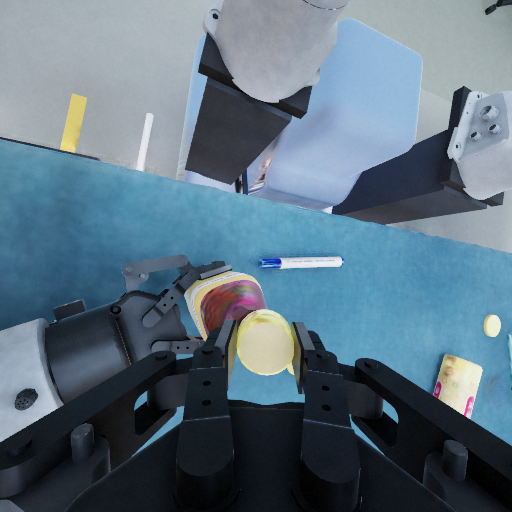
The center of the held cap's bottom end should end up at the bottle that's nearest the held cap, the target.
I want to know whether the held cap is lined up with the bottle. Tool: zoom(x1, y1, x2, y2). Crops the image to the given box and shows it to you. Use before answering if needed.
zoom(220, 280, 320, 380)
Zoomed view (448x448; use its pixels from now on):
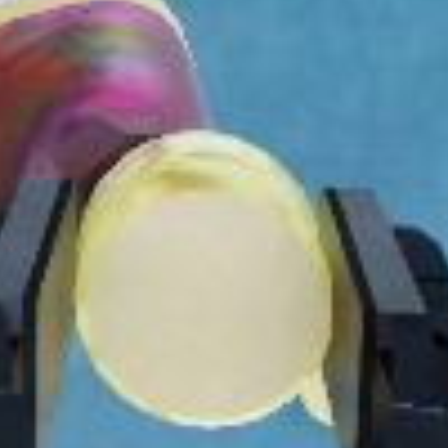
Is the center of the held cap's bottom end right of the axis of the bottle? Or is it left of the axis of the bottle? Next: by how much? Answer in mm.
0.7 mm right
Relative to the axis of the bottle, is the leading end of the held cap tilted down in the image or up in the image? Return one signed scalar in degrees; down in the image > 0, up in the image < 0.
0
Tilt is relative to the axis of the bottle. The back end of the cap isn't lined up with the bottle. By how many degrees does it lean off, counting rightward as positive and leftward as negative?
-21°
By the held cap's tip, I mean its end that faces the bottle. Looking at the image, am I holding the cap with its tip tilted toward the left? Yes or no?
No
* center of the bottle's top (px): [155, 220]
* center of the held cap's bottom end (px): [198, 248]
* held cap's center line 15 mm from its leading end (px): [199, 283]
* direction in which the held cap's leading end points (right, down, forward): [0.02, 0.01, 1.00]
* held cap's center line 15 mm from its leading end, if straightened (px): [241, 281]
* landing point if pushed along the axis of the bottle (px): [159, 220]
